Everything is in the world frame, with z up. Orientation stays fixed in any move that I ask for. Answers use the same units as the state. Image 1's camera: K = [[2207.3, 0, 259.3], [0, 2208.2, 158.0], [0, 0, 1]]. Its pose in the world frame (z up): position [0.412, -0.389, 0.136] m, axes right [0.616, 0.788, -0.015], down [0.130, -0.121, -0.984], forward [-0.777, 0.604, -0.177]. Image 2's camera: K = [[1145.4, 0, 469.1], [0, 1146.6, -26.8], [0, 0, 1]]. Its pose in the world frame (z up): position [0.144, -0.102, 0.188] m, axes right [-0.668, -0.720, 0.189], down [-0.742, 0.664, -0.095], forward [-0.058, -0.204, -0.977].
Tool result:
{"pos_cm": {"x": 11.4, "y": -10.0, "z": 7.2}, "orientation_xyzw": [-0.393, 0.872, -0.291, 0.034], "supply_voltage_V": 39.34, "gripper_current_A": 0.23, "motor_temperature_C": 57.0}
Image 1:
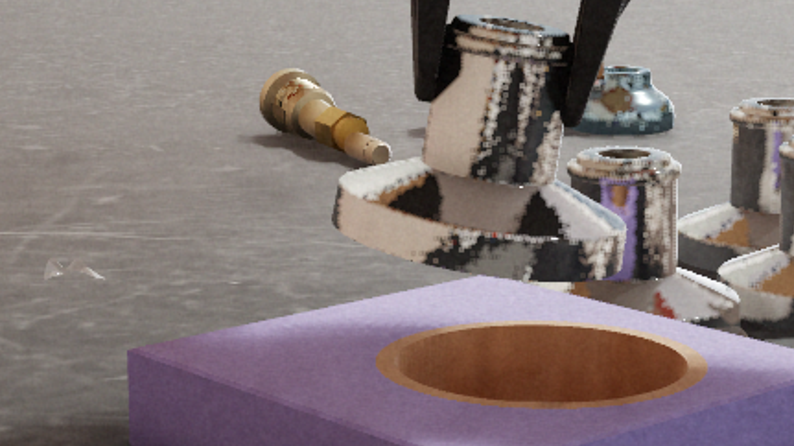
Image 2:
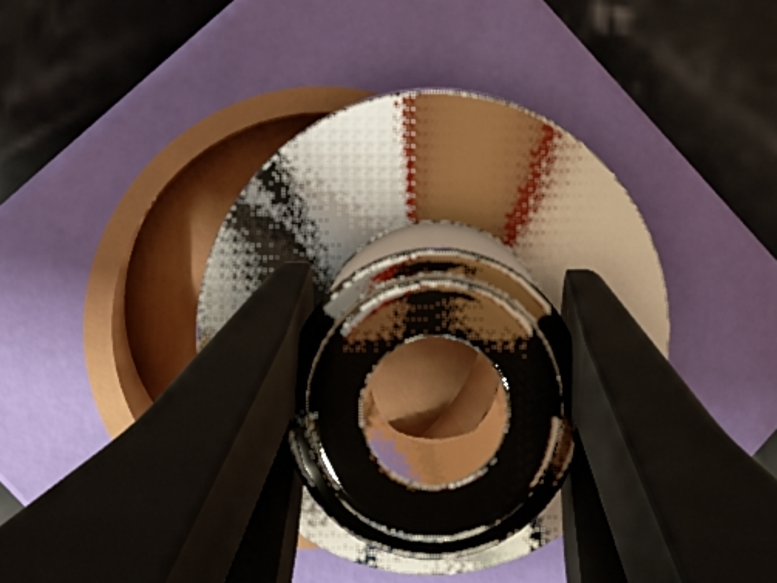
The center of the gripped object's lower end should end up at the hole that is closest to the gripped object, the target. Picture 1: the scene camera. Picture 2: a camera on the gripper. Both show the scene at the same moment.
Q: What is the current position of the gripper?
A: {"x": 11.4, "y": -10.0, "z": 7.2}
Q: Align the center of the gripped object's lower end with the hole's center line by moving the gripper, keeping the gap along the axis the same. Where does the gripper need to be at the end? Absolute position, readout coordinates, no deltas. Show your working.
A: Now at {"x": 11.4, "y": -10.0, "z": 7.2}
Move by {"x": 0.6, "y": 1.2, "z": 0.0}
x: 11.4 + 0.6 = 12.0
y: -10.0 + 1.2 = -8.8
z: 7.2 + 0.0 = 7.2
Answer: {"x": 12.0, "y": -8.8, "z": 7.2}
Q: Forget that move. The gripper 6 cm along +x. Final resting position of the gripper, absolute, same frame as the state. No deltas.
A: {"x": 17.4, "y": -10.0, "z": 7.2}
